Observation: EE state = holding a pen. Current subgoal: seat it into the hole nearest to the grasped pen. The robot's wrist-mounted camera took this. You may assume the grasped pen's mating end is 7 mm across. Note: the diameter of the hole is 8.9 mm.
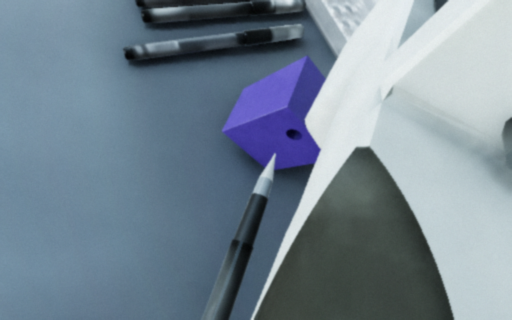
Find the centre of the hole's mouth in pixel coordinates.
(294, 134)

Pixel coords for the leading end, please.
(275, 153)

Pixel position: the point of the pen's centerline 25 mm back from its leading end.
(258, 199)

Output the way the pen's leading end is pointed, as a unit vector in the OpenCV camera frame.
[0.33, -0.83, 0.44]

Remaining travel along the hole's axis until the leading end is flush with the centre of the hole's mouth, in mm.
17.2 mm

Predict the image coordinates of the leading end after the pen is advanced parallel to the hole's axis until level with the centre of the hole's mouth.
(285, 127)

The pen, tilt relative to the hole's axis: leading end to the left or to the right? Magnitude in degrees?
1° left

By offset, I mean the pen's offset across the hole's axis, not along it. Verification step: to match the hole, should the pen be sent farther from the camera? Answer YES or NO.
YES

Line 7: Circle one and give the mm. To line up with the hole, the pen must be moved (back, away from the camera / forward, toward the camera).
Back, away from the camera, 3.6 mm

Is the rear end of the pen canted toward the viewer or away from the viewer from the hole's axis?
away

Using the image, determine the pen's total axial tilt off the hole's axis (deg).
2

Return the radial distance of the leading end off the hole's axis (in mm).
6.7
